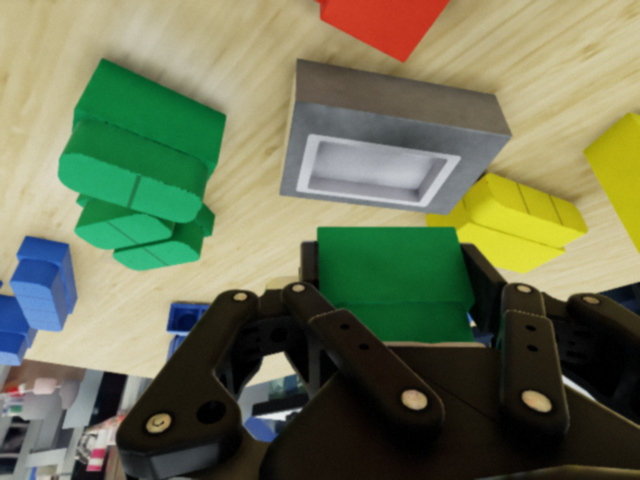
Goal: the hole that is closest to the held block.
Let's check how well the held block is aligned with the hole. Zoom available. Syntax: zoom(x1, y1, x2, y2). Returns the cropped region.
zoom(240, 120, 540, 420)
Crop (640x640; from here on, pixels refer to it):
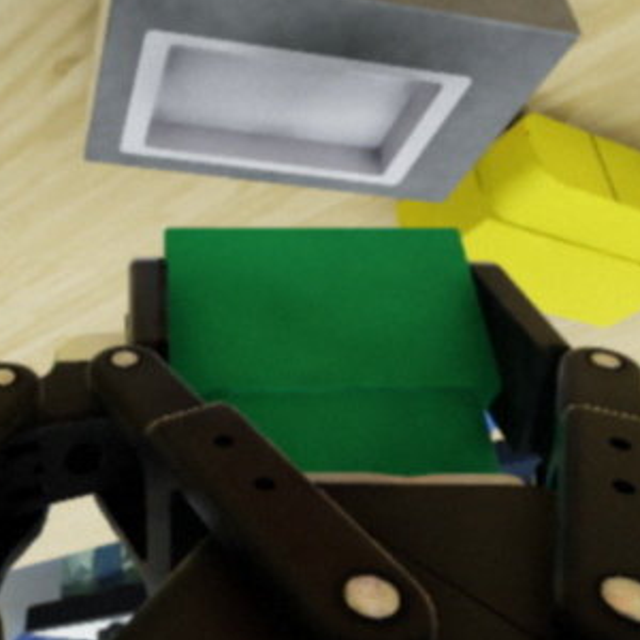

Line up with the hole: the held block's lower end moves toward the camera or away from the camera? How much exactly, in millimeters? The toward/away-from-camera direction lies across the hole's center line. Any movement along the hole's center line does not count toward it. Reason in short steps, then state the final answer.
Leading end at (301, 269), hole at (287, 116)
Gap along the axis ≈ 43.7 mm
Pushed straight in, it lands at (284, 125)
Its miss has a component of 8.2 px away from the camera
Scale that way ≈ 2.64 px/mm
Offset = 8.2 / 2.64 = 3.1 mm
Answer: toward, 3.1 mm

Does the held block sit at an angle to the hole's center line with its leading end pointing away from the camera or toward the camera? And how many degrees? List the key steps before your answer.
Leading end at (301, 269)
30 mm back along its center line: (317, 389)
If it were straight, that would be at (316, 393)
The difference has a component of 3.7 px toward the camera
At about 1.89 px/mm, that's 3.7 / 1.89 = 2.0 mm
Its tail end leans asin(2.0 / 30) = 4° that way, so its leading end points away from the camera
Answer: away, 4 degrees

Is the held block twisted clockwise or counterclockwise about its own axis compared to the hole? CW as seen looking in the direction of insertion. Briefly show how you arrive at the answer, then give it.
Across its leading end, its midline runs from (163, 269) to (439, 270)
Matched to the hole, that would run from (166, 254) to (430, 284)
So it's rolled about 10° counterclockwise
Answer: counterclockwise
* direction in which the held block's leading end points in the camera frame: [-0.01, -0.80, 0.60]
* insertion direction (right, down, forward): [-0.01, -0.84, 0.54]
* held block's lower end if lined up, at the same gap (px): (304, 262)
